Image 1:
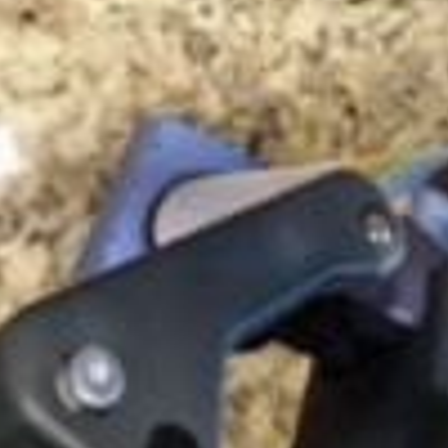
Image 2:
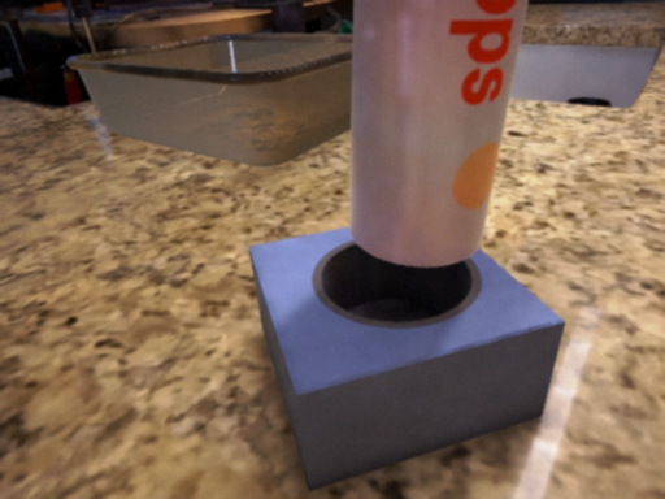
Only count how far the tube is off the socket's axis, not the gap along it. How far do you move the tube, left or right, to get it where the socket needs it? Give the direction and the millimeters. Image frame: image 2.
4.8 mm left
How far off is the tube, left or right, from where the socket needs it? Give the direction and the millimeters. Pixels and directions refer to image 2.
4.8 mm right
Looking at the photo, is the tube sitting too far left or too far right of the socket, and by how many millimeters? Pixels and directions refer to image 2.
Too far right, 4.8 mm
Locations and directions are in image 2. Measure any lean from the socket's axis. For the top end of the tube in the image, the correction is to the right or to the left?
left
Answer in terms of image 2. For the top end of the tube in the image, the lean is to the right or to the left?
right
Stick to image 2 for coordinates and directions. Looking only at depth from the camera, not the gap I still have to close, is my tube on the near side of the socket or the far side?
It's on the far side.
